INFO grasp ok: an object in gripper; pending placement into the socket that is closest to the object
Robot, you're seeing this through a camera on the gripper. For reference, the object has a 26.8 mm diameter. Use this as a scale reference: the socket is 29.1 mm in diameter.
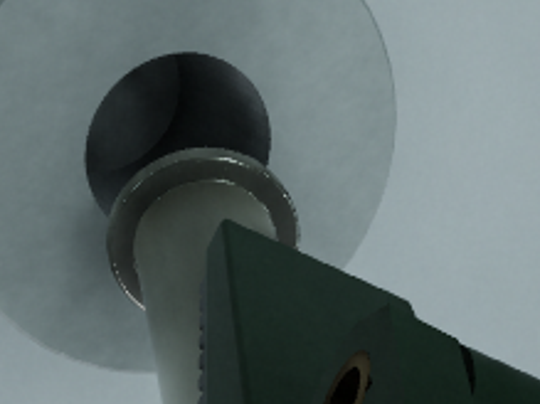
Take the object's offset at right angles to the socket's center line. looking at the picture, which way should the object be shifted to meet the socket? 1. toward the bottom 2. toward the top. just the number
2
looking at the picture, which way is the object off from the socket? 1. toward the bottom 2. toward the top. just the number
1
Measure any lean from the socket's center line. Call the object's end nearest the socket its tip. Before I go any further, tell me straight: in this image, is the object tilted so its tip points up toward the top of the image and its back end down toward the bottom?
Yes
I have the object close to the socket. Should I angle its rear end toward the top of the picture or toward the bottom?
Top
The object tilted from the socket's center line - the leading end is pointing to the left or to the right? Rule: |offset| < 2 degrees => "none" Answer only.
right
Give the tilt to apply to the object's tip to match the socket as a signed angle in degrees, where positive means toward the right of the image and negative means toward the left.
-13.8°
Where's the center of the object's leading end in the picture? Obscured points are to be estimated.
(200, 233)
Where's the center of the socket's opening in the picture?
(179, 149)
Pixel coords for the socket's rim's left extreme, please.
(84, 157)
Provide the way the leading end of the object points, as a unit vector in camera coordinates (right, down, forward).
[-0.04, -0.39, 0.92]
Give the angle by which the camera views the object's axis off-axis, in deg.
28.0 degrees
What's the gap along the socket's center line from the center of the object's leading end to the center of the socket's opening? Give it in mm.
11.6 mm
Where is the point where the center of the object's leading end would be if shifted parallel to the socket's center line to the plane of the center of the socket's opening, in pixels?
(172, 208)
